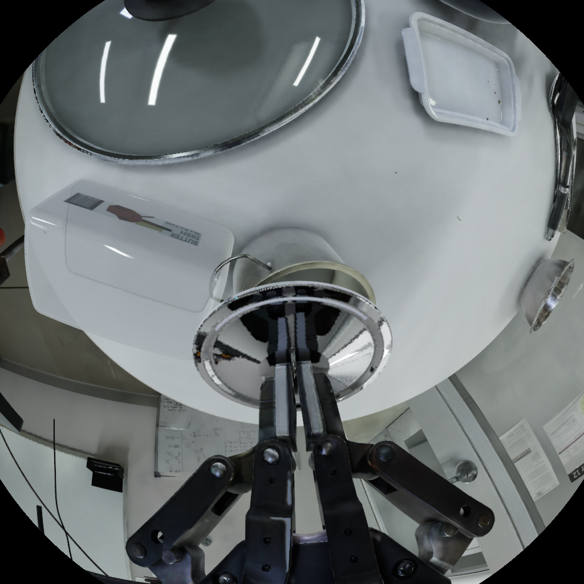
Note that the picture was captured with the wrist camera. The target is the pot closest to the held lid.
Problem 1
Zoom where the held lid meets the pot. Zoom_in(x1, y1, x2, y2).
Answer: zoom_in(150, 200, 470, 520)
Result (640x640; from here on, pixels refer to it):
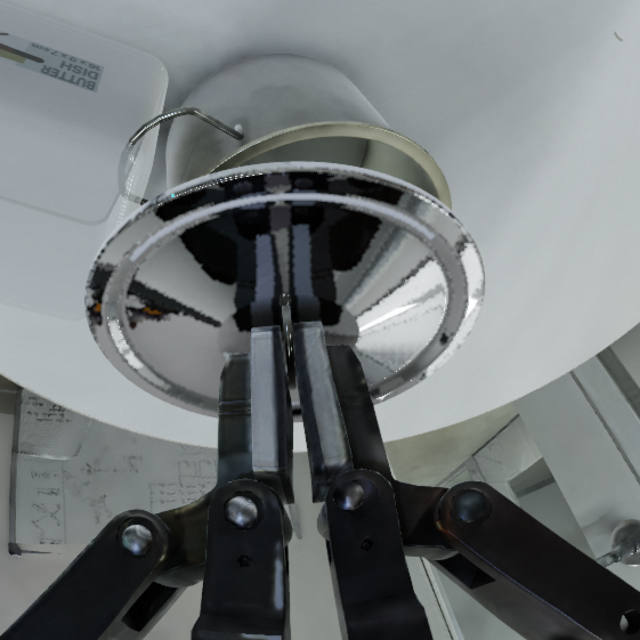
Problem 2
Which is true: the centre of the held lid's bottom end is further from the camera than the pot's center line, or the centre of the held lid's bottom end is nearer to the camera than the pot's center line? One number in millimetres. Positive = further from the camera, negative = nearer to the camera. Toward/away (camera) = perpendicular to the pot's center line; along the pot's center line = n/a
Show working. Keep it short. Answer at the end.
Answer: Leading end at (287, 328), pot at (314, 260)
Gap along the axis ≈ 32.5 mm
Pushed straight on, it lands at (262, 243)
Its miss has a component of 33.7 px nearer to the camera
Scale that way ≈ 2.27 px/mm
Offset = 33.7 / 2.27 = 14.8 mm
Final answer: -14.8
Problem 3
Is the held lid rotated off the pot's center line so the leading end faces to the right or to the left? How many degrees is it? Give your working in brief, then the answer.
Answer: Leading end at (287, 328)
10 mm back along its center line: (290, 361)
If it were straight, that would be at (297, 360)
The difference has a component of 6.9 px to the left
At about 4.22 px/mm, that's 6.9 / 4.22 = 1.6 mm
Its rear end leans asin(1.6 / 10) = 9° that way, so its leading end points to the right
Final answer: 9° right
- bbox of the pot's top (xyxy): [160, 123, 452, 351]
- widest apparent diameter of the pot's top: 304 px
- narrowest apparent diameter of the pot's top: 214 px
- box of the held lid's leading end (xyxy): [86, 159, 482, 415]
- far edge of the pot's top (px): (338, 340)
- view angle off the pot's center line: 48°
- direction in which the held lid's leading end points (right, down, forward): [-0.06, -0.59, 0.81]
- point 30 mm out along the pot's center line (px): (343, 334)
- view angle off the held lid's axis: 53°
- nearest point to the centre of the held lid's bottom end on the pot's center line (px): (346, 341)
